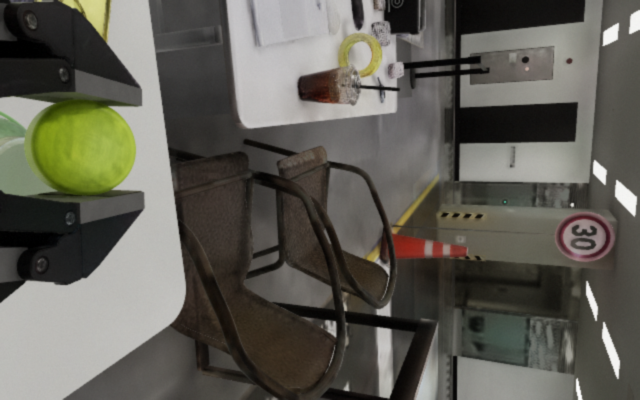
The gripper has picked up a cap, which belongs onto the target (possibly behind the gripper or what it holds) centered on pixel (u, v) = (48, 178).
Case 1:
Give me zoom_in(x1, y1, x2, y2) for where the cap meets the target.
zoom_in(0, 0, 260, 260)
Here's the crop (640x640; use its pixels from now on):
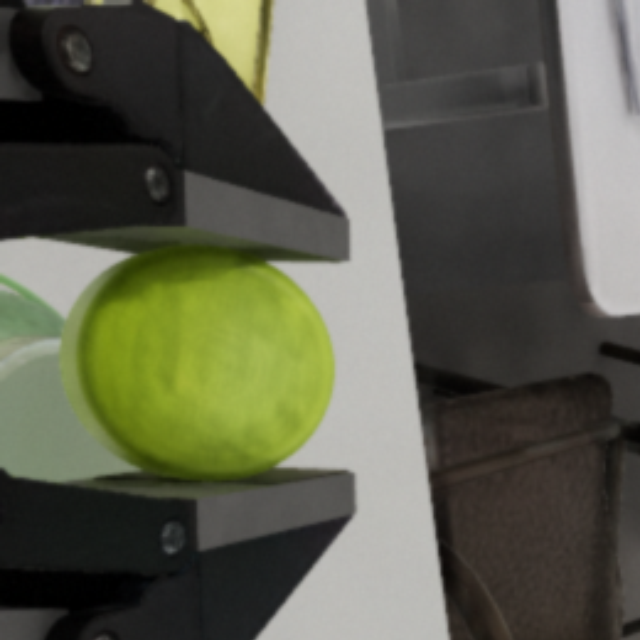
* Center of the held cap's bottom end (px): (194, 365)
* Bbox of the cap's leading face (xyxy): [58, 248, 313, 479]
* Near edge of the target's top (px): (27, 443)
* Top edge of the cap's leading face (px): (190, 248)
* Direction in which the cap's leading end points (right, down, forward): [-0.67, -0.07, 0.74]
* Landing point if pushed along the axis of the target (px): (84, 367)
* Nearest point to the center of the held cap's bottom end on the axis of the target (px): (227, 442)
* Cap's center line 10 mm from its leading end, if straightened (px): (249, 364)
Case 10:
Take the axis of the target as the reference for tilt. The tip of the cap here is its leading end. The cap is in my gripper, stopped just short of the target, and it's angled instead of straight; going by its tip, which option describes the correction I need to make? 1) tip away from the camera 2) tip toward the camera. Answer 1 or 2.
2
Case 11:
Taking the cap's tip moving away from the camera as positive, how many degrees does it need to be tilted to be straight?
-25°
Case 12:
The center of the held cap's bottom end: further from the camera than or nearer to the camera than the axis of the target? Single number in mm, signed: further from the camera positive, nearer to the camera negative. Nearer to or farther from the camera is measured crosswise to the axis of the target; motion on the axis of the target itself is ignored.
-5
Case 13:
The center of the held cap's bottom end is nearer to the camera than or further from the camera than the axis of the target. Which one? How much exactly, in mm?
5 mm nearer
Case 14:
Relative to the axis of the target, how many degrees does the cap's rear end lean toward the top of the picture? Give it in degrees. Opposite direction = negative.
-1
